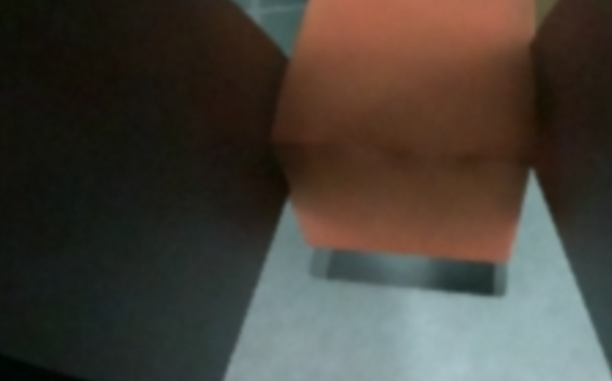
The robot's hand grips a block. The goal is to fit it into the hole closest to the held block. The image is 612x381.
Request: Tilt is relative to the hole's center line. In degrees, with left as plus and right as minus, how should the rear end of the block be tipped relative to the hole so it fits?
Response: -3°

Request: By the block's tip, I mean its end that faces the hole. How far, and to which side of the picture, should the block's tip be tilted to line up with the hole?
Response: 3° to the left

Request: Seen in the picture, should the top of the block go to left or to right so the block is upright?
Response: right

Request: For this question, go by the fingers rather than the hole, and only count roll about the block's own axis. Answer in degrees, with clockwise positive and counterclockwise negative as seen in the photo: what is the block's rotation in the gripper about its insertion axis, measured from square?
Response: +8°

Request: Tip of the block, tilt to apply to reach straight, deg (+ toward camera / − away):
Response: 3°

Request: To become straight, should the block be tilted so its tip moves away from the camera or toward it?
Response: It should be tilted so its tip moves toward the camera.
